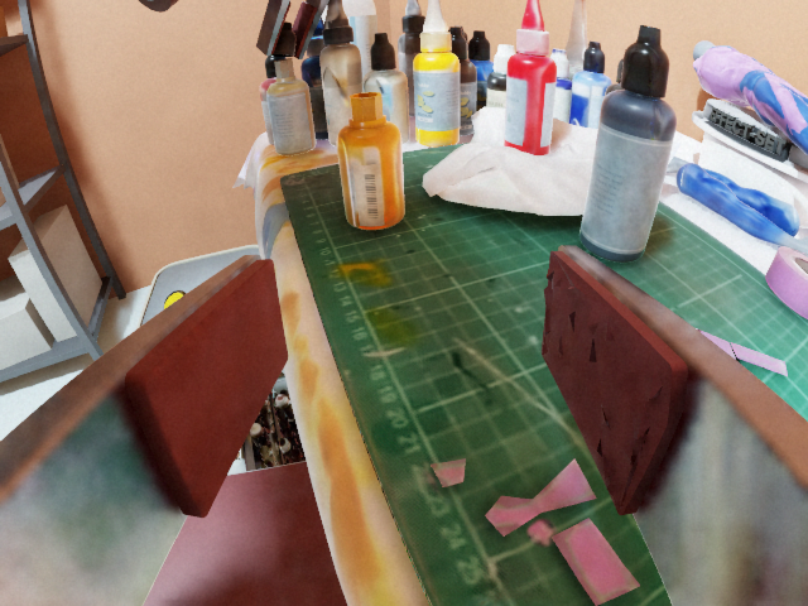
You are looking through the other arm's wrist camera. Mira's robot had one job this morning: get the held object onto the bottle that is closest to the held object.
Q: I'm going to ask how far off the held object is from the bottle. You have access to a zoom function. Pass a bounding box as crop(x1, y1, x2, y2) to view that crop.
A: crop(200, 0, 330, 130)
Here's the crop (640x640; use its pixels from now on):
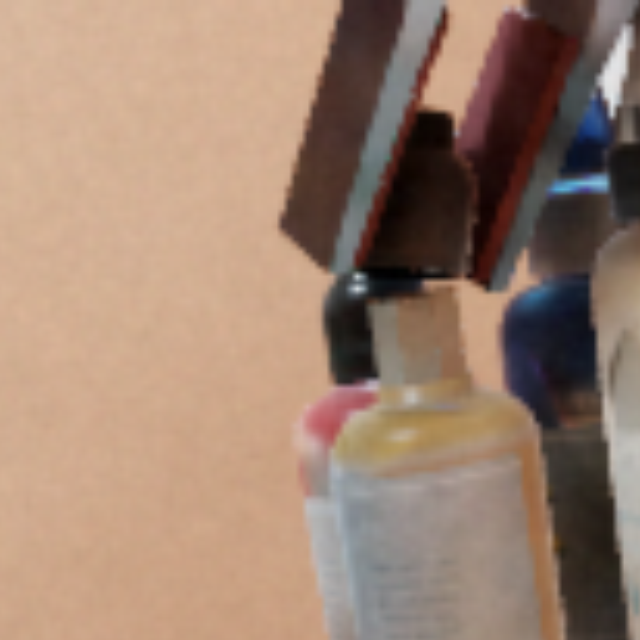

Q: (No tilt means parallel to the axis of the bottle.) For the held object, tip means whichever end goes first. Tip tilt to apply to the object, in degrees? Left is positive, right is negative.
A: -14°

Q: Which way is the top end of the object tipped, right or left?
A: It's tipped right.

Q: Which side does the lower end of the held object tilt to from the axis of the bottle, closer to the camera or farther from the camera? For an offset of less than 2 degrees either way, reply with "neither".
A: Closer

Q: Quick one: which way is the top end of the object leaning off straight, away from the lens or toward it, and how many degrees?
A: Away from the lens, 11°

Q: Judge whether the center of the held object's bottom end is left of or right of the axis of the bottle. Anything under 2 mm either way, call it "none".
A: none

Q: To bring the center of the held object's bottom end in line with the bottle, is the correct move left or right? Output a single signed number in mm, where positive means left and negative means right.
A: -0.8
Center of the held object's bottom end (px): (404, 274)
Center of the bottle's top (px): (412, 294)
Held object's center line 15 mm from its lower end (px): (416, 184)
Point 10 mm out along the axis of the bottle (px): (405, 234)
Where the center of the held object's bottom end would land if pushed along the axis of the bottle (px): (407, 295)
